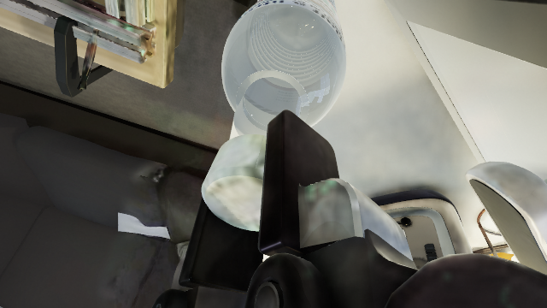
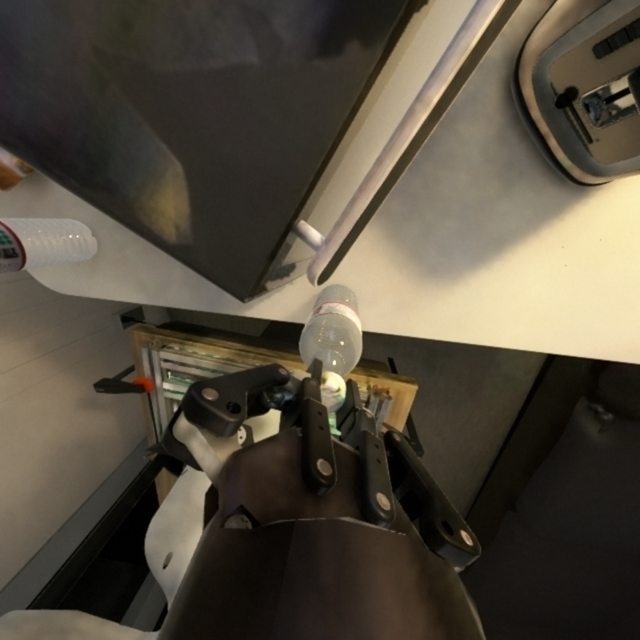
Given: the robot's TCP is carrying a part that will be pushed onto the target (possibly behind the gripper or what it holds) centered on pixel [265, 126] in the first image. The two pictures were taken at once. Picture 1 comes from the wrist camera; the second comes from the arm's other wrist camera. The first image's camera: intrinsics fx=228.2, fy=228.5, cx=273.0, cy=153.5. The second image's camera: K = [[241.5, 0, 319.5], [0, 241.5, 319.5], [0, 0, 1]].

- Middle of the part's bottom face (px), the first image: (259, 169)
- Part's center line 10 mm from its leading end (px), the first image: (252, 194)
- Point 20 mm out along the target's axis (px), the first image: (253, 164)
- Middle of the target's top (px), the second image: (326, 374)
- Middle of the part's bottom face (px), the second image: (327, 386)
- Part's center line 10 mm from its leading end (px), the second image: (326, 395)
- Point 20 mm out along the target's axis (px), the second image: (323, 389)
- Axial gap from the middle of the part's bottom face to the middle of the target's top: 18.9 mm
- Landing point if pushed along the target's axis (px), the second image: (329, 372)
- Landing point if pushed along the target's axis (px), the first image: (269, 132)
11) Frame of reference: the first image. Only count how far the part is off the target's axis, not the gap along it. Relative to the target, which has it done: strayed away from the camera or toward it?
away
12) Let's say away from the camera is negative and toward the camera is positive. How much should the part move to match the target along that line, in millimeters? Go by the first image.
+2.5 mm
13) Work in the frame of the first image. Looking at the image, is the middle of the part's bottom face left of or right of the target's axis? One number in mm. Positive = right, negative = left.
2.1
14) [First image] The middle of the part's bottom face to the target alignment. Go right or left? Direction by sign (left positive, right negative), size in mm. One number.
2.1
